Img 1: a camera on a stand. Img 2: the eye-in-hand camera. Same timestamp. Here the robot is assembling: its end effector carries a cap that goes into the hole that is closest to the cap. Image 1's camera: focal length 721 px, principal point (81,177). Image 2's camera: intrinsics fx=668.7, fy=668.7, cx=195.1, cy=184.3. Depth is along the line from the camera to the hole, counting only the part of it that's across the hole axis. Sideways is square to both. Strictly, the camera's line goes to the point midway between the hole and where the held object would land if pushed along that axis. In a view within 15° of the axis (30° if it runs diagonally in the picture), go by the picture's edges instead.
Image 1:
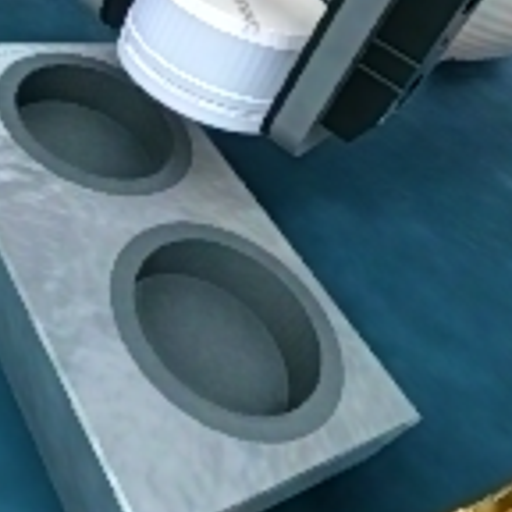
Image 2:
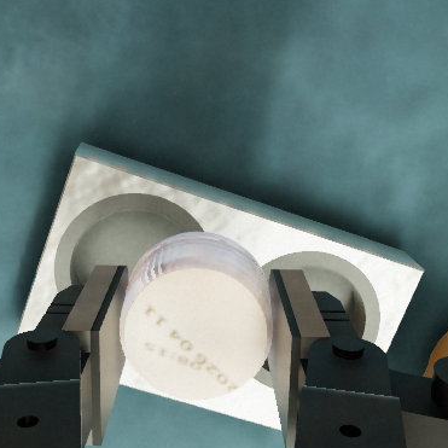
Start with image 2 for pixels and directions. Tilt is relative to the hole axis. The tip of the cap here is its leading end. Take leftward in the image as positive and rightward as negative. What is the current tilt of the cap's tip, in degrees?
-4.8°
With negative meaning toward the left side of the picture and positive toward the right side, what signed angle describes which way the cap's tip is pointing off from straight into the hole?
+4.8°
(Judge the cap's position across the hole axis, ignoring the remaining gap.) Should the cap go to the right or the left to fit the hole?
It should go to the left.
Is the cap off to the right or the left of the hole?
It's off to the right.
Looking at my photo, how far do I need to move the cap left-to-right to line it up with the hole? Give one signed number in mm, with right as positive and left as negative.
-15.0 mm
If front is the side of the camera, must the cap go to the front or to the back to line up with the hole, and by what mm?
To the back, 0.6 mm.
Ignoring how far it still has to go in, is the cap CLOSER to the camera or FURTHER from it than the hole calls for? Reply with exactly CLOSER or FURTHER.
CLOSER
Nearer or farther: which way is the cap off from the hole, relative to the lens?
Nearer
